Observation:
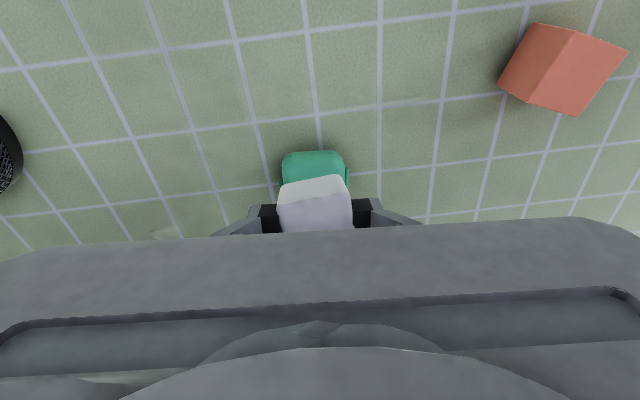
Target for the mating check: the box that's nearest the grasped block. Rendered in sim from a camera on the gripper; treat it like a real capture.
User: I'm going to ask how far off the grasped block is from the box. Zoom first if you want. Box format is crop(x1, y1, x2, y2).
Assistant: crop(190, 90, 420, 320)
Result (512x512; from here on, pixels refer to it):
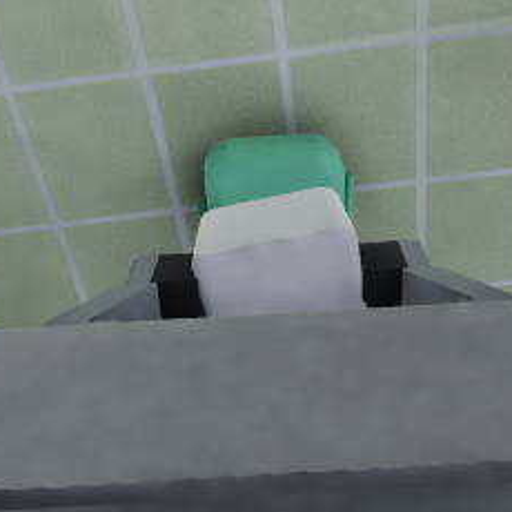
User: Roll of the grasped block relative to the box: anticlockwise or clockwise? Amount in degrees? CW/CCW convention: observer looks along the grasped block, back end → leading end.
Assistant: 9° anticlockwise
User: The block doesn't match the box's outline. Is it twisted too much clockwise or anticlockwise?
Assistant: anticlockwise
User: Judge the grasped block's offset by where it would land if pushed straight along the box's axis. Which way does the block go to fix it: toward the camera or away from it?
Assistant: Away from the camera, 16.0 mm.
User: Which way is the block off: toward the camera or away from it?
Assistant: Toward the camera, 16.0 mm.
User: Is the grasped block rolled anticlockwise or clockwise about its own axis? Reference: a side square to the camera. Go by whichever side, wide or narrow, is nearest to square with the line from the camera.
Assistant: anticlockwise
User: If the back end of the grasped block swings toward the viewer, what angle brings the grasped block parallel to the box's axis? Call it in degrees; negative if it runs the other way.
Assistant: -11
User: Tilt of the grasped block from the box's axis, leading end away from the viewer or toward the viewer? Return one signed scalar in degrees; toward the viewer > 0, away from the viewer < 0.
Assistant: -11
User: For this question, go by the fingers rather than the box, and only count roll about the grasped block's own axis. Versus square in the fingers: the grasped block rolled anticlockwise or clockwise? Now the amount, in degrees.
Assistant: 9° anticlockwise
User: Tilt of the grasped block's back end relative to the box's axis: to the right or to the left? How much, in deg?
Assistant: 1° left
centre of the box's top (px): [279, 232]
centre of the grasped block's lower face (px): [280, 256]
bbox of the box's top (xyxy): [211, 160, 339, 296]
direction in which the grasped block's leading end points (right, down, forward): [-0.03, -0.43, 0.90]
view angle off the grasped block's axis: 26°
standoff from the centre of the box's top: 32.3 mm
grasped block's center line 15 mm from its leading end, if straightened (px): [283, 296]
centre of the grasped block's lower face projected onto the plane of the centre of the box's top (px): [274, 186]
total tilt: 11°
